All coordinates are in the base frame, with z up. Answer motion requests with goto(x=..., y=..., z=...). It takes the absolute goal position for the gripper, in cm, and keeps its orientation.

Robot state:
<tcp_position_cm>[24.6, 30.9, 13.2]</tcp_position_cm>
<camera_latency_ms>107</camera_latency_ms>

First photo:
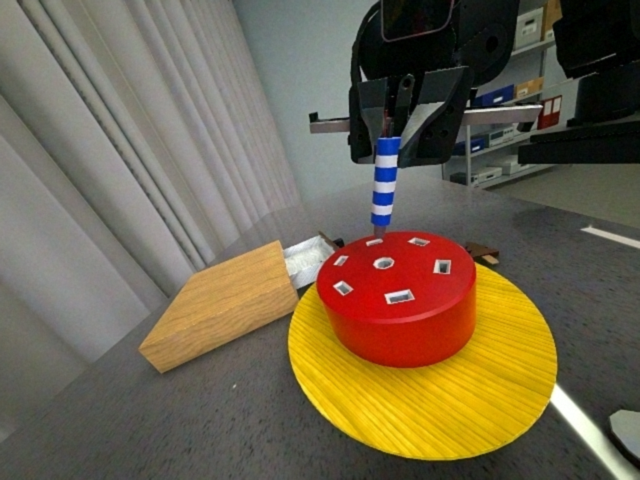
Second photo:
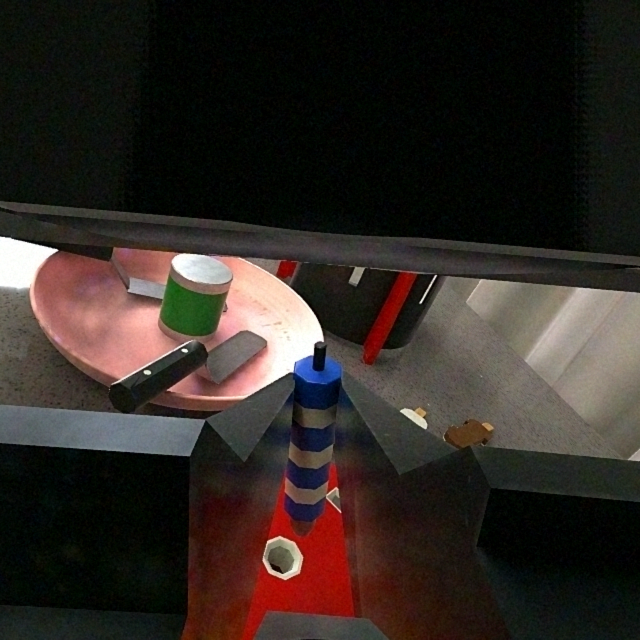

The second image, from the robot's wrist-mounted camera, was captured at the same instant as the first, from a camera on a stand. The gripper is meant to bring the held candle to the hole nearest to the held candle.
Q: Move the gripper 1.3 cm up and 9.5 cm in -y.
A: goto(x=24.6, y=21.4, z=14.5)

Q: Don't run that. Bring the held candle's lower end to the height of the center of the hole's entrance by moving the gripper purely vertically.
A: goto(x=24.6, y=30.9, z=11.2)
